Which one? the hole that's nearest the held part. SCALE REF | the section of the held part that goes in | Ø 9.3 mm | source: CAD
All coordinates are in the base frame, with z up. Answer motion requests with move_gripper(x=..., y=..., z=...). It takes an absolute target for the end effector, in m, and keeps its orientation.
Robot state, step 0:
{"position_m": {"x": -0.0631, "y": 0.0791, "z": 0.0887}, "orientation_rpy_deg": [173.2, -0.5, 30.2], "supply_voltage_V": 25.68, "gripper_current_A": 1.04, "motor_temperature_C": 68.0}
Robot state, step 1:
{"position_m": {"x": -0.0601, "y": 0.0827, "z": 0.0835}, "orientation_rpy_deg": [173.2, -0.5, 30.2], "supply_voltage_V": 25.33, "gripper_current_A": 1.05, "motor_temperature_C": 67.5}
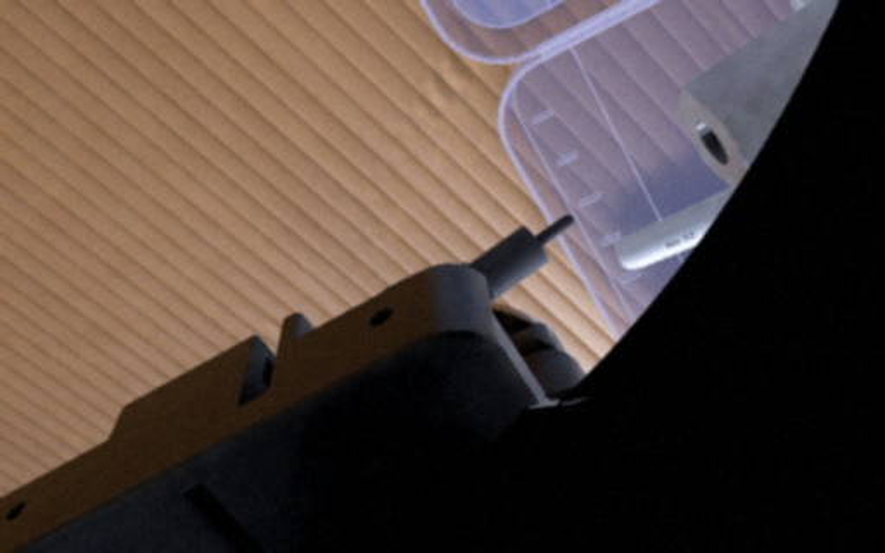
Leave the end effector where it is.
move_gripper(x=-0.0601, y=0.0827, z=0.0835)
